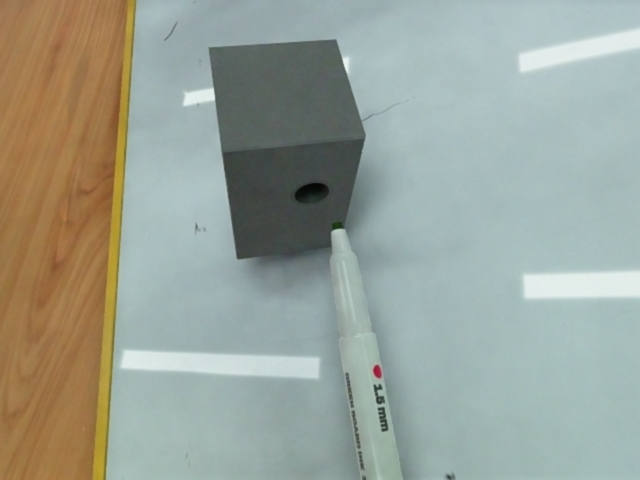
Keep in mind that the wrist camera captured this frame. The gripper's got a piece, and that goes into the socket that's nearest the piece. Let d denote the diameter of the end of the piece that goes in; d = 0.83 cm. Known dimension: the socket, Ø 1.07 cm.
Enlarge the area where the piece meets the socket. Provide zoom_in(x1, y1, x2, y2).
zoom_in(220, 130, 420, 330)
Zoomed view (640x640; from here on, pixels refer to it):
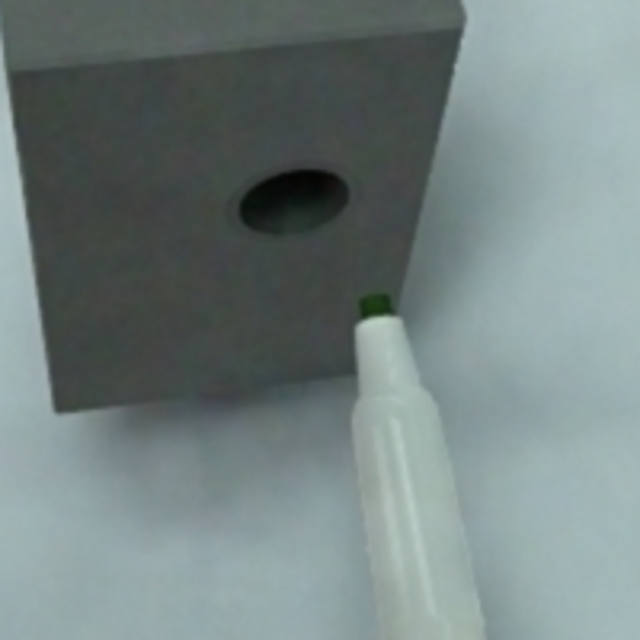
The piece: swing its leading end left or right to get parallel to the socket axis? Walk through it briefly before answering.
Leading end at [374, 300]
20 mm back along its center line: [411, 514]
If it were straight, that would be at [423, 502]
The difference has a component of 13.9 px left
At about 11.84 px/mm, that's 13.9 / 11.84 = 1.2 mm
Its tail end leans asin(1.2 / 20) = 3° that way, so its leading end points right
Answer: Left
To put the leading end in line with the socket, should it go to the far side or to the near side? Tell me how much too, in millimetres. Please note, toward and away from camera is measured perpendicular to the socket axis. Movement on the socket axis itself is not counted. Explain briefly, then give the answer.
Leading end at [374, 300], socket at [294, 203]
Gap along the axis ≈ 13.5 mm
Pushed straight in, it lands at [344, 178]
Its miss has a component of 12.7 px to the near side
Scale that way ≈ 5.92 px/mm
Offset = 12.7 / 5.92 = 2.1 mm
Answer: Far side, 2.1 mm
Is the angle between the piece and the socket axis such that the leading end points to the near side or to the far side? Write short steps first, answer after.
Leading end at [374, 300]
20 mm back along its center line: [411, 514]
If it were straight, that would be at [423, 502]
The difference has a component of 11.3 px to the far side
At about 4.43 px/mm, that's 11.3 / 4.43 = 2.6 mm
Its tail end leans asin(2.6 / 20) = 7° that way, so its leading end points to the near side
Answer: Near side
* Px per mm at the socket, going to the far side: 5.8
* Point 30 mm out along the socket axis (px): [358, 488]
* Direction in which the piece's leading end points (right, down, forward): [-0.15, -0.92, 0.35]
